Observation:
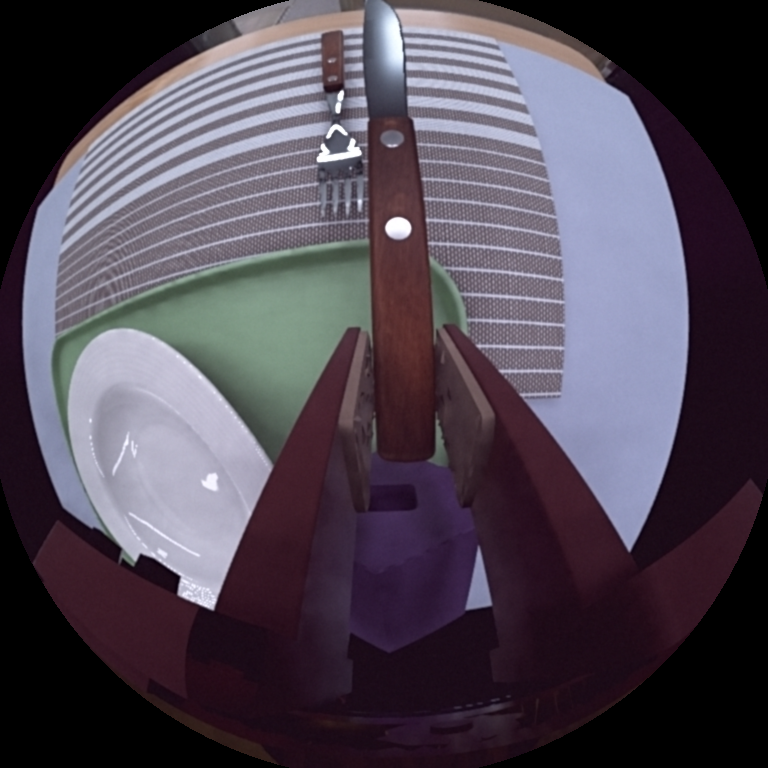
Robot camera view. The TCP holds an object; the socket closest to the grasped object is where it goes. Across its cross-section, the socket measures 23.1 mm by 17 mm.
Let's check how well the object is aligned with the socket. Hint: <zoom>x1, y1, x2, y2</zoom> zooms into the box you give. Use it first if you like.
<zoom>210, 230, 670, 690</zoom>
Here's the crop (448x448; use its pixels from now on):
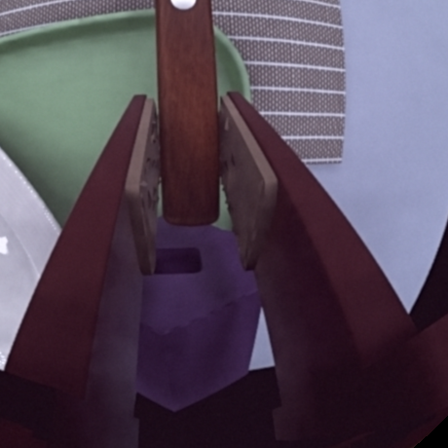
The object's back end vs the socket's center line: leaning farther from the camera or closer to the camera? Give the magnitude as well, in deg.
4.5 degrees closer
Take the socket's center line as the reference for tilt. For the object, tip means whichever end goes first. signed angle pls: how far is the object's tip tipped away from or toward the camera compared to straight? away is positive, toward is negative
+4.5°
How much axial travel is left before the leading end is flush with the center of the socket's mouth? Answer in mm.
19.3 mm
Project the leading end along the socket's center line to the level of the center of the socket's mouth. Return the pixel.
(193, 270)
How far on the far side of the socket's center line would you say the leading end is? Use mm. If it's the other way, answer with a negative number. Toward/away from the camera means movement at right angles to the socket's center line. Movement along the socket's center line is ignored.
-7.2
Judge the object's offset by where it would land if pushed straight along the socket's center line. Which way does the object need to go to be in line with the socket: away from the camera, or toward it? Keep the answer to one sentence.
It needs to go away from the camera.
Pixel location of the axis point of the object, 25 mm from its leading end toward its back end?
(189, 141)
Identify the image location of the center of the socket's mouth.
(170, 260)
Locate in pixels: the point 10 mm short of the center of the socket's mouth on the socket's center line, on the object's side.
(168, 236)
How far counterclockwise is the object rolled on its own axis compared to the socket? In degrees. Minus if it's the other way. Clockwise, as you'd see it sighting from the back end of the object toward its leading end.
-0.7
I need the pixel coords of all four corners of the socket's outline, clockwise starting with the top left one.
(142, 248), (201, 246), (203, 273), (135, 274)
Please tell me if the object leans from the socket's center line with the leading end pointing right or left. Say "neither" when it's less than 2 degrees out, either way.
neither
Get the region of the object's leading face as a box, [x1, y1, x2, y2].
[167, 212, 215, 229]
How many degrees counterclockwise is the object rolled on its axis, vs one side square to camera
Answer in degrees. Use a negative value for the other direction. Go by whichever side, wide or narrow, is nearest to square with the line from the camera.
-0.3
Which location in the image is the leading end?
(190, 220)
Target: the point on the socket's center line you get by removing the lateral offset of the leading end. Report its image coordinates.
(166, 212)
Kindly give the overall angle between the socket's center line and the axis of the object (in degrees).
4.7
